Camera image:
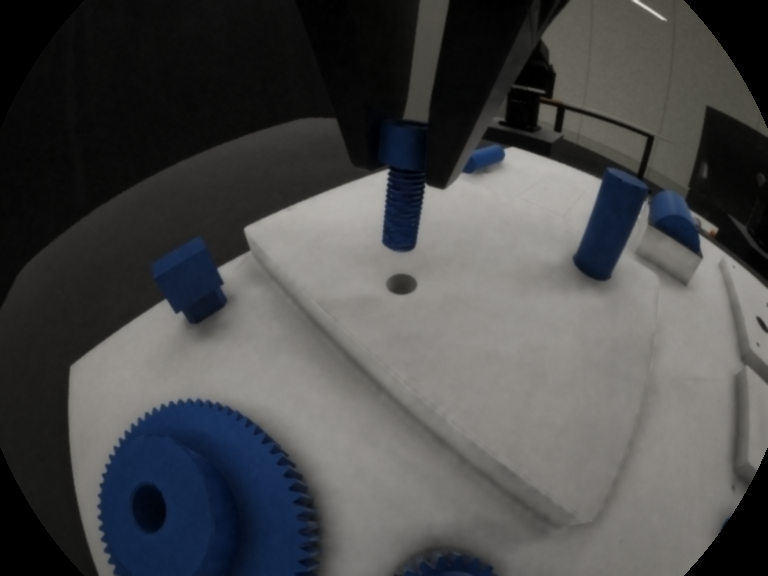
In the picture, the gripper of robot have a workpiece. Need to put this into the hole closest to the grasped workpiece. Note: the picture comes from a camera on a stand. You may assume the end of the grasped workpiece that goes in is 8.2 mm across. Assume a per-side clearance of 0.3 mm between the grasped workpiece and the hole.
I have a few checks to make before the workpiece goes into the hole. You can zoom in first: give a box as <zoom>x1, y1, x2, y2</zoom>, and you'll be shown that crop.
<zoom>290, 80, 590, 380</zoom>
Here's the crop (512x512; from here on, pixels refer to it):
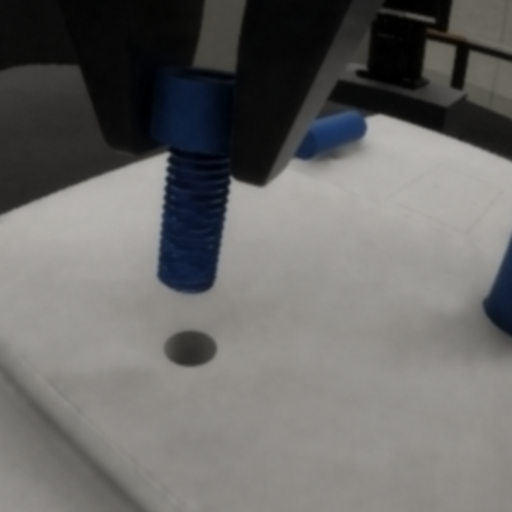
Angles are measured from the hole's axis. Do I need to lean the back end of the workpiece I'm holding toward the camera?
Yes.
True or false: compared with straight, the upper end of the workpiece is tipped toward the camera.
False
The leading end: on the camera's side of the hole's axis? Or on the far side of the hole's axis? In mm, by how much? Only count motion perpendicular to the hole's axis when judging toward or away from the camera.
camera's side, 4.8 mm
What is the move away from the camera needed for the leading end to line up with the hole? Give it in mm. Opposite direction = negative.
4.8
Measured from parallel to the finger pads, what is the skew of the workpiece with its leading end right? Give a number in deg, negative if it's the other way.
0
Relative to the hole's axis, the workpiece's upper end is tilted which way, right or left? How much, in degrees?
right, 6°
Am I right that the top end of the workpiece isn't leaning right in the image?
No
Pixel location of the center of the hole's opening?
[190, 347]
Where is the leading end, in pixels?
[186, 279]
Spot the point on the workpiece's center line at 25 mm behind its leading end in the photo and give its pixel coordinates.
[206, 101]
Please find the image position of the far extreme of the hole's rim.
[190, 330]
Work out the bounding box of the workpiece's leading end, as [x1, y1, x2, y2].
[157, 264, 214, 295]
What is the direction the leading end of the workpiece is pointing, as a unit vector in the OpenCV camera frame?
[-0.07, 0.76, 0.65]
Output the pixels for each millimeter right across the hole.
5.9
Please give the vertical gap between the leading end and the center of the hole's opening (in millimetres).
17.2 mm
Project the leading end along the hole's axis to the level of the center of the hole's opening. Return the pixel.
[186, 367]
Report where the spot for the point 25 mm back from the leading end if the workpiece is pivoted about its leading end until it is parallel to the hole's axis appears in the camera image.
[183, 102]
